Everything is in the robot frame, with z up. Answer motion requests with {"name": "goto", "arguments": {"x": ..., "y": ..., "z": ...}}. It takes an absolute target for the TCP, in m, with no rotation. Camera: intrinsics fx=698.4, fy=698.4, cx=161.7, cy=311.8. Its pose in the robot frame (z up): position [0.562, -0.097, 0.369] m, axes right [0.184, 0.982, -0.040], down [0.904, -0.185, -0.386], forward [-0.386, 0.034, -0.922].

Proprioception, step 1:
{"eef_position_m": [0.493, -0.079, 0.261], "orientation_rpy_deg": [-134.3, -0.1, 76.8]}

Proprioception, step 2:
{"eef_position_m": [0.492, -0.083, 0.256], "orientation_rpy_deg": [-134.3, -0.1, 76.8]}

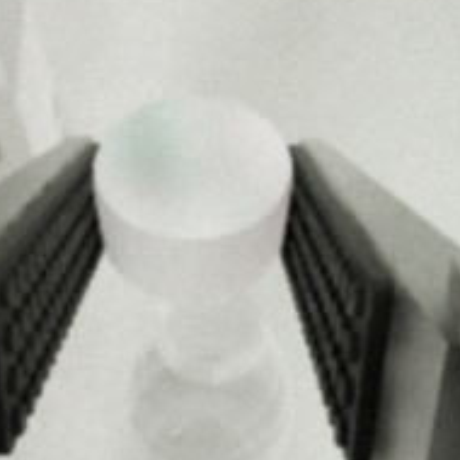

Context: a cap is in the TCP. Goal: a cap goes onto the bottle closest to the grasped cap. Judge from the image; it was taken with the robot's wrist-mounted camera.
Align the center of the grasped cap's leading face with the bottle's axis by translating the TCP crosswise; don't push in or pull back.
{"name": "goto", "arguments": {"x": 0.493, "y": -0.079, "z": 0.256}}
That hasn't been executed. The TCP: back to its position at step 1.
{"name": "goto", "arguments": {"x": 0.493, "y": -0.079, "z": 0.261}}
